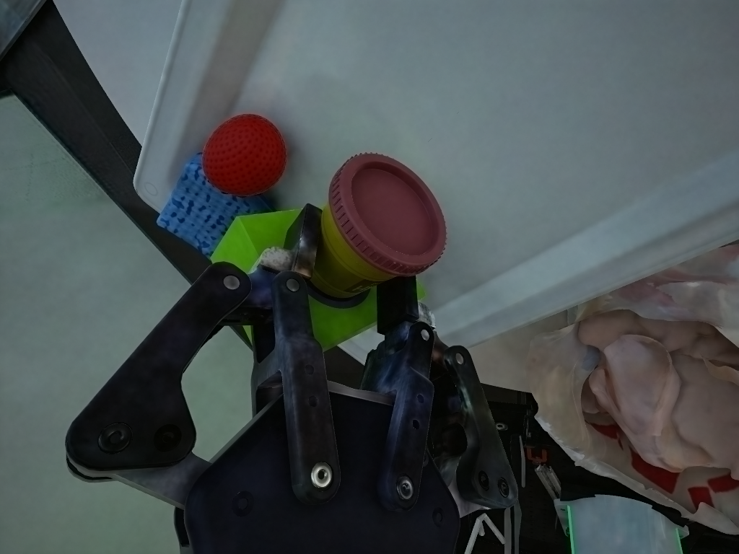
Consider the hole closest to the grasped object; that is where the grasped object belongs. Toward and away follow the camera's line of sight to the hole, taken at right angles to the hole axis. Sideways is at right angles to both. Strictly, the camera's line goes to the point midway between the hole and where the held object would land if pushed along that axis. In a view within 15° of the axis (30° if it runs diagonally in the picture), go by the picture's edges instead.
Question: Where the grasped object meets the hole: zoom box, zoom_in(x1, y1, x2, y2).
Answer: zoom_in(240, 160, 460, 380)
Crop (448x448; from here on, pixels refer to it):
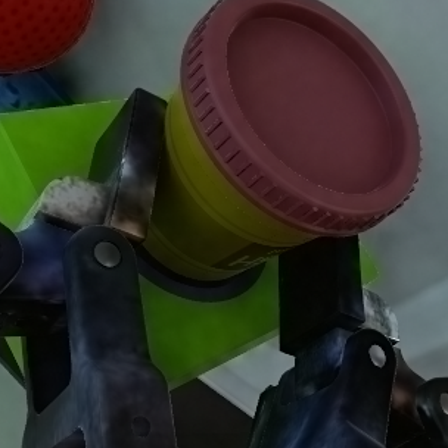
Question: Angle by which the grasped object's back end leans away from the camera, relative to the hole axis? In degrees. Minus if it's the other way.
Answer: -6
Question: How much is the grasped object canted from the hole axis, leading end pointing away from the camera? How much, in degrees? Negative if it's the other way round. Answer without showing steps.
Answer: 6
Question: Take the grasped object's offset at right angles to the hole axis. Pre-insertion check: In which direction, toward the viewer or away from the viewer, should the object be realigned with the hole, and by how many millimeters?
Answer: Away from the viewer, 1.5 mm
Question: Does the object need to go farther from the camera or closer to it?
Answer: Farther from the camera, by 1.5 mm.
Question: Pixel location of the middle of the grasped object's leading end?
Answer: (194, 210)
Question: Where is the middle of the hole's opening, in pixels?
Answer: (186, 207)
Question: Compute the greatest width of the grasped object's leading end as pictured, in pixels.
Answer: 154 px
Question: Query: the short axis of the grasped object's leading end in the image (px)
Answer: 118 px
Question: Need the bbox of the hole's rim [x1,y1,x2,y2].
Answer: [106, 133, 257, 287]
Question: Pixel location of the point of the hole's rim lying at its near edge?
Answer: (135, 252)
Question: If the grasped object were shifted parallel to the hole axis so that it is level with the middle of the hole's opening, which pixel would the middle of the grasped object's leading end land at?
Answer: (188, 216)
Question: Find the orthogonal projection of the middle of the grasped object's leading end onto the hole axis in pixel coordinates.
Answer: (193, 202)
